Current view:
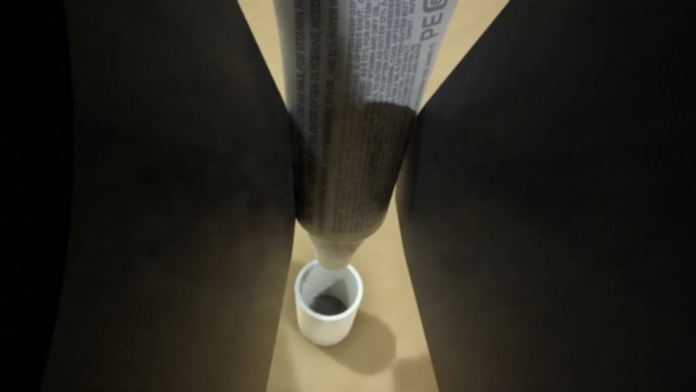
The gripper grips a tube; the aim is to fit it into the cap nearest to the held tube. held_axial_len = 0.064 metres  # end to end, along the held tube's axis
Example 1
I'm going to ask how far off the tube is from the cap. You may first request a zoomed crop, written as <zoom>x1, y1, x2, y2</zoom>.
<zoom>170, 100, 440, 370</zoom>
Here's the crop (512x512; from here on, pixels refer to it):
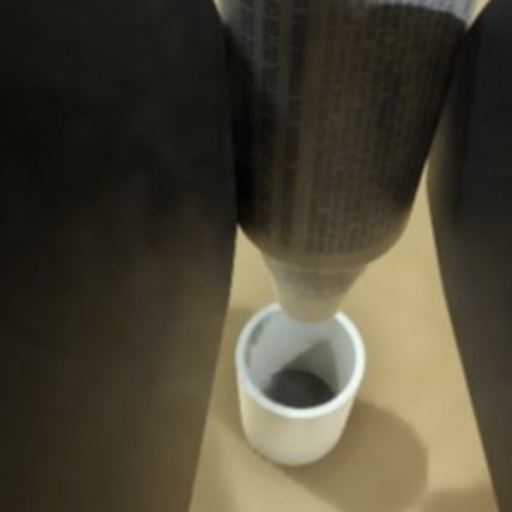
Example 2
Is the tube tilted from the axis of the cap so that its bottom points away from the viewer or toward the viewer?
toward
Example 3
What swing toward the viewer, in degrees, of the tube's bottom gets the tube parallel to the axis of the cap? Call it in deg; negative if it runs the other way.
-5
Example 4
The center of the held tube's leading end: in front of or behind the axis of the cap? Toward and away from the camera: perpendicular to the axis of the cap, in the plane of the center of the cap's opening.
in front
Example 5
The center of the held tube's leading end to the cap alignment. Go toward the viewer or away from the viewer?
away
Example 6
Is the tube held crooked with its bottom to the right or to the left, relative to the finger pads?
left
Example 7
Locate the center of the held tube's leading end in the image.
(309, 297)
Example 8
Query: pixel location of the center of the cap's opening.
(300, 355)
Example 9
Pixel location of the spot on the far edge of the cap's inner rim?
(308, 306)
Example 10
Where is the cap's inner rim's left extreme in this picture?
(245, 347)
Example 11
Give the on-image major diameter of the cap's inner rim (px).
111
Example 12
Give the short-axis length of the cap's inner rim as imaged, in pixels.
101
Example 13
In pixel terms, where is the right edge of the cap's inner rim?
(355, 363)
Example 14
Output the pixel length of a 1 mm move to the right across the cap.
8.6
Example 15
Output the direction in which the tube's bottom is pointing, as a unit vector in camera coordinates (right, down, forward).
[-0.09, 0.64, 0.77]
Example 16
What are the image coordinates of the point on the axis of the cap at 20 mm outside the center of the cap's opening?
(313, 270)
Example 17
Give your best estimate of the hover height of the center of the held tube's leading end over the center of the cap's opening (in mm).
17.2
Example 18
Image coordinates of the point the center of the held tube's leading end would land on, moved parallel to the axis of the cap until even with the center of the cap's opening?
(299, 367)
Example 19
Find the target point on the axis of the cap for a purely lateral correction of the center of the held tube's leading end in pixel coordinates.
(311, 283)
